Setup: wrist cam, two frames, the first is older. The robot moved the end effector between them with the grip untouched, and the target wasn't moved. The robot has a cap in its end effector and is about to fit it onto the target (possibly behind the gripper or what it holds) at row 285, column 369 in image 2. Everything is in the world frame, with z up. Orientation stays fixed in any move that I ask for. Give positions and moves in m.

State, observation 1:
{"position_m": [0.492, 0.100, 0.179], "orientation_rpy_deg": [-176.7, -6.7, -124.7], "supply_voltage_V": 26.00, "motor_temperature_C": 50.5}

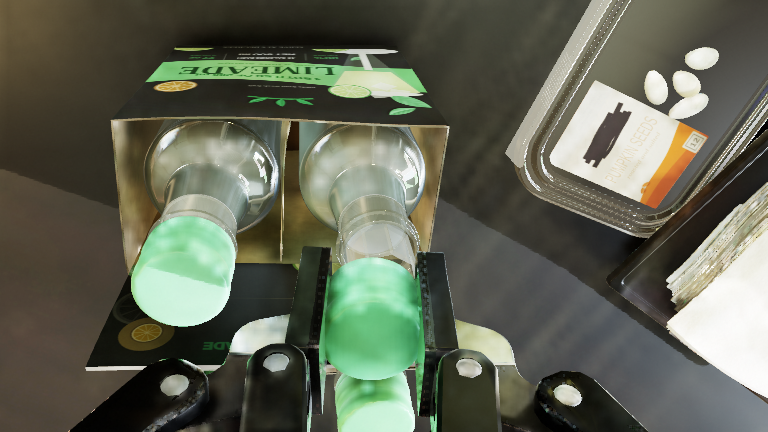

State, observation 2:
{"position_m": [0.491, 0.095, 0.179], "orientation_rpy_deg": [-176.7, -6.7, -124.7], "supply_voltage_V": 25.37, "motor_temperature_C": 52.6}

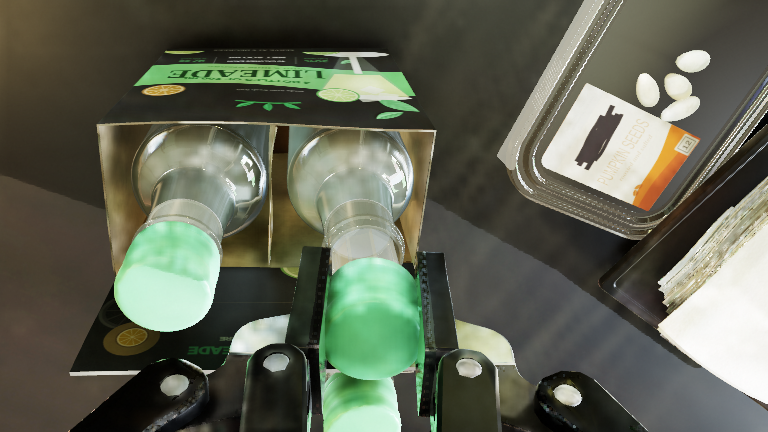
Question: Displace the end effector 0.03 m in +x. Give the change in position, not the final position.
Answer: [0.030, 0.000, 0.000]

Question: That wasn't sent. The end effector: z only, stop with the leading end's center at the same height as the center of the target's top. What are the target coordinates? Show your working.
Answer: Now at [0.491, 0.095, 0.179]
Move by [0.000, 0.000, -0.009]
x: 0.491 + 0.000 = 0.491
y: 0.095 + 0.000 = 0.095
z: 0.179 - 0.009 = 0.170
=> [0.491, 0.095, 0.170]
